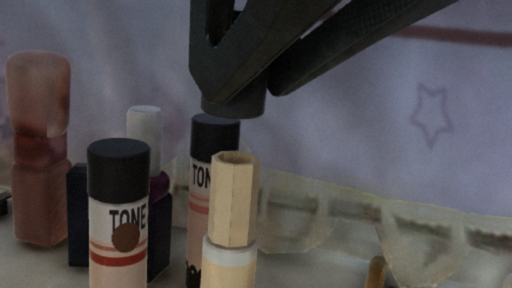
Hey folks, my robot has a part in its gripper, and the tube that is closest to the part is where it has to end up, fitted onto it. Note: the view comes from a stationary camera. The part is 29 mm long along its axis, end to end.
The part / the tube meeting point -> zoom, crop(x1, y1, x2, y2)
crop(110, 0, 350, 240)
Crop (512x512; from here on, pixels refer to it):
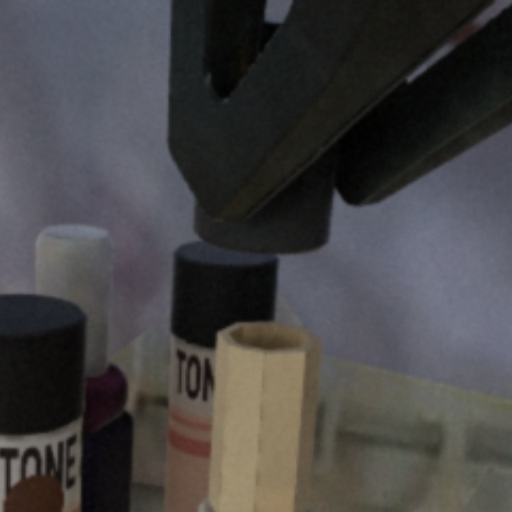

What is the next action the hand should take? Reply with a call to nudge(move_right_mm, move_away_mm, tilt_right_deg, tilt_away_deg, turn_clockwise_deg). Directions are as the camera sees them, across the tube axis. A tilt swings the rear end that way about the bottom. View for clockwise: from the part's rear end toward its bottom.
nudge(2.0, -3.0, -1, 0, 0)
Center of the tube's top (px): [269, 336]
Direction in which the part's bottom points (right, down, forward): [-0.09, 0.95, 0.29]
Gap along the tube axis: 13 mm
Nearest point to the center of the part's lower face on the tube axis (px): [275, 244]
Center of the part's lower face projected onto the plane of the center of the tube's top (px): [254, 328]
